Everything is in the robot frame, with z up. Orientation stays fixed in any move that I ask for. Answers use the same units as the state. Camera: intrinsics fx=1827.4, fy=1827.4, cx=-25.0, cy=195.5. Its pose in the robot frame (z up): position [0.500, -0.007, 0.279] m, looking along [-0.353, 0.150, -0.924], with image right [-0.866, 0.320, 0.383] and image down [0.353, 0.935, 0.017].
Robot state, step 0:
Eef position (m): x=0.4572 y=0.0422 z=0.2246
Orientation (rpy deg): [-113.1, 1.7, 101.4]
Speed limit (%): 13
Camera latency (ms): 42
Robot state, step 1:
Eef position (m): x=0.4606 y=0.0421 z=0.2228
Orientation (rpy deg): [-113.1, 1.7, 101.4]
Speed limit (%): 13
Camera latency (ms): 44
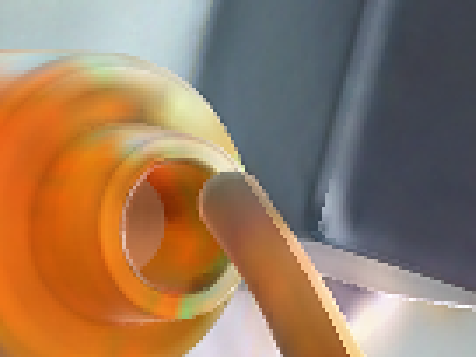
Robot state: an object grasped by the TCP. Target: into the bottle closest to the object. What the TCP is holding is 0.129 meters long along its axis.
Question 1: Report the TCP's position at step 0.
x=0.4572 y=0.0422 z=0.2246
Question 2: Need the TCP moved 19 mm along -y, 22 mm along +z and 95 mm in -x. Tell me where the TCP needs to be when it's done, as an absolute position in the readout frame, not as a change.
x=0.3656 y=0.0231 z=0.2448
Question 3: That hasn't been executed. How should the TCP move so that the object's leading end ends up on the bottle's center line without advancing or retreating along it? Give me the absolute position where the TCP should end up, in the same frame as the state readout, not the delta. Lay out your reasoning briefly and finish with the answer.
Now at x=0.4606 y=0.0421 z=0.2228
Move by x=-0.0026 y=0.0046 z=0.0000
x: 0.4606 - 0.0026 = 0.4580
y: 0.0421 + 0.0046 = 0.0467
z: 0.2228 + 0.0000 = 0.2228
Answer: x=0.4580 y=0.0467 z=0.2228
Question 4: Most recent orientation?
[-113.1, 1.7, 101.4]
